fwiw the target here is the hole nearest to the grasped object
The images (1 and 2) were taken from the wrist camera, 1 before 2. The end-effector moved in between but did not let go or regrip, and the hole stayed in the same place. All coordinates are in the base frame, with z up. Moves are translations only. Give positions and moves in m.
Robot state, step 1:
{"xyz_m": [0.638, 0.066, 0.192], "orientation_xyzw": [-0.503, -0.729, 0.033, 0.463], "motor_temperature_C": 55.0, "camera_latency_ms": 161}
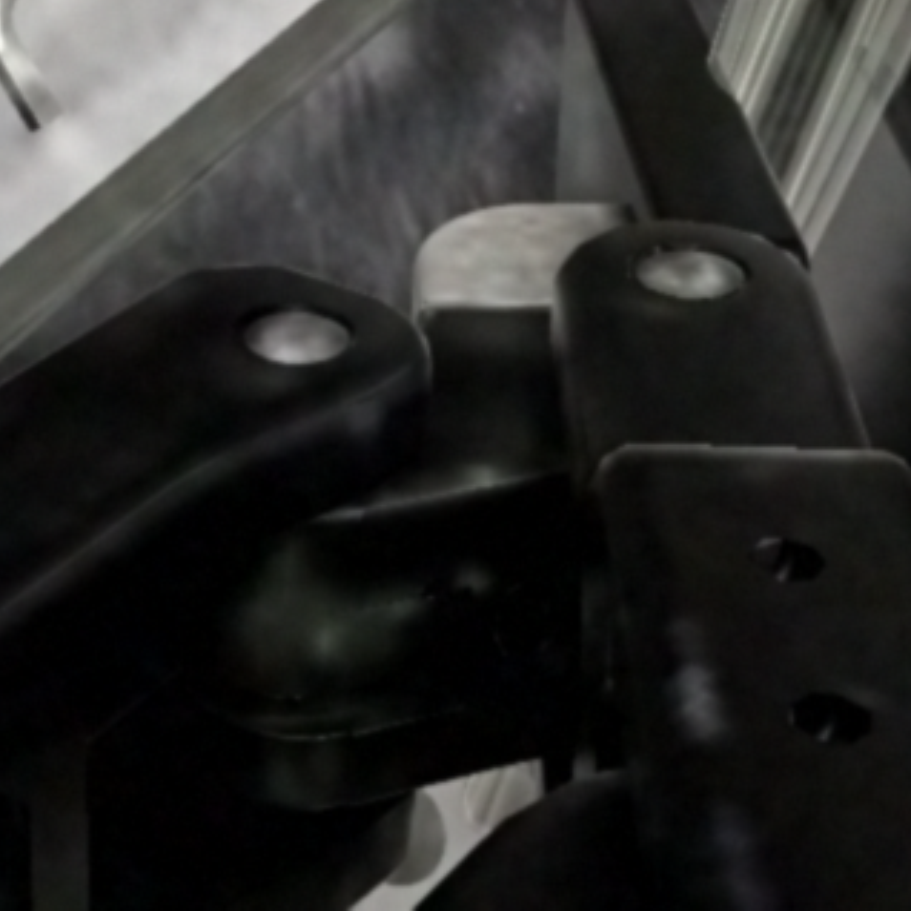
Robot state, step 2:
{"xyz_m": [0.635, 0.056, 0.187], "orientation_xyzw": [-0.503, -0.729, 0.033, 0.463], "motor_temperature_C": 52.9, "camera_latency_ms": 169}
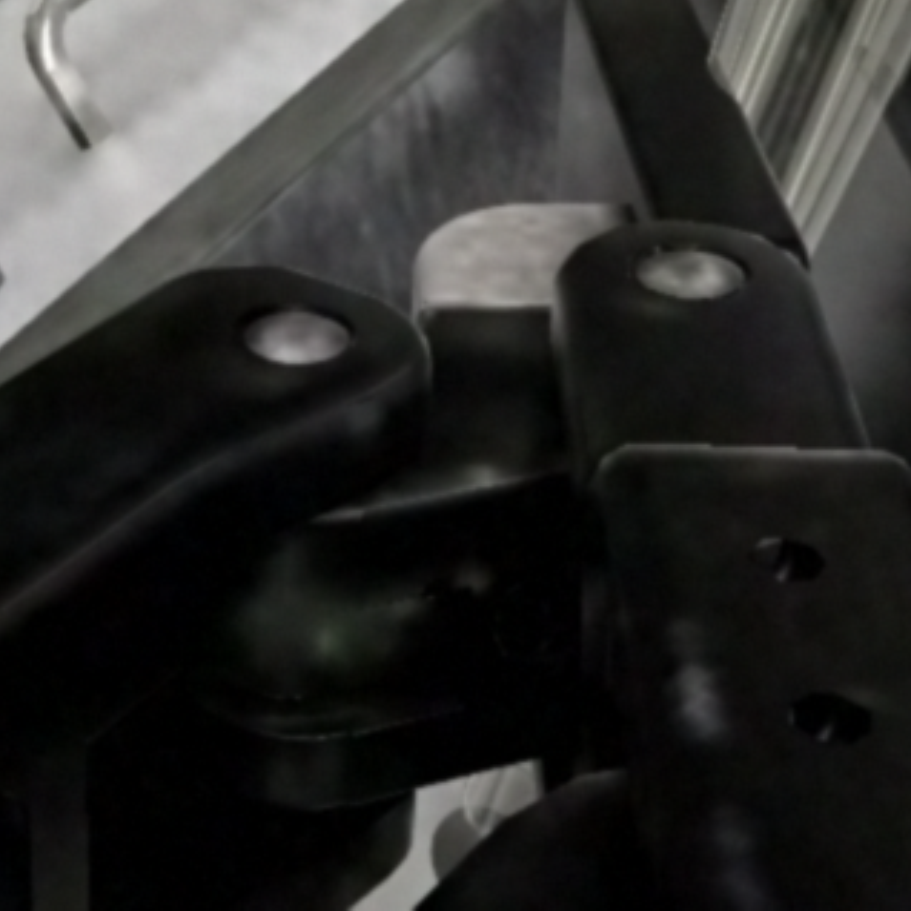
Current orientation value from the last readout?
[-0.503, -0.729, 0.033, 0.463]
